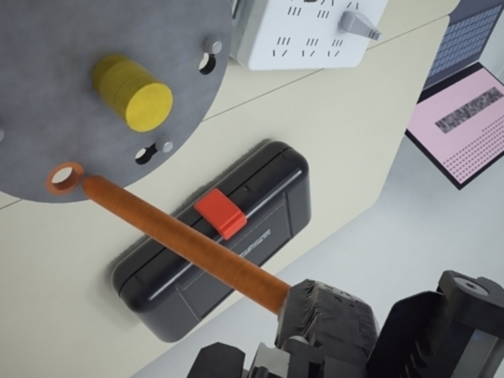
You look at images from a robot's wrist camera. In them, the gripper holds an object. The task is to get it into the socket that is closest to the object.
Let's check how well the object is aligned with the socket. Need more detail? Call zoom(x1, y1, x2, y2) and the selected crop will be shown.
zoom(30, 150, 180, 300)
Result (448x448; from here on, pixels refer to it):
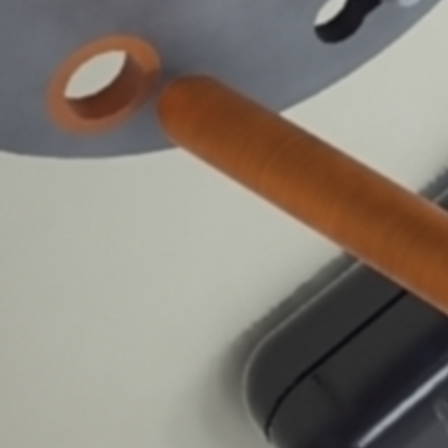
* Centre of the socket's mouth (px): (105, 85)
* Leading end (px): (178, 100)
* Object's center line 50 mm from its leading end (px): (411, 240)
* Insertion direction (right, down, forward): [-0.67, -0.57, 0.48]
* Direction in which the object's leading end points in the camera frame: [-0.80, -0.40, 0.44]
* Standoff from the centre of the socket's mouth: 4.5 mm
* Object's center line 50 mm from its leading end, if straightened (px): (359, 302)
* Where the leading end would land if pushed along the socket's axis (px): (164, 84)
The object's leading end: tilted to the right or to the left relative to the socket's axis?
Left
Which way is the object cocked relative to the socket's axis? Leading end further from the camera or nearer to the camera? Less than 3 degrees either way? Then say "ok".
ok
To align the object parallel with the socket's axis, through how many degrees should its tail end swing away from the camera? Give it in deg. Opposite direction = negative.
+2
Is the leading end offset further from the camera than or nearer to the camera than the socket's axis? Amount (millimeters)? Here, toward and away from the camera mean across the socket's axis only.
Further, 7.7 mm
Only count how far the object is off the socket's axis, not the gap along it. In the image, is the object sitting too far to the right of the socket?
Yes
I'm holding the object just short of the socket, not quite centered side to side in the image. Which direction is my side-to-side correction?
Leftward.
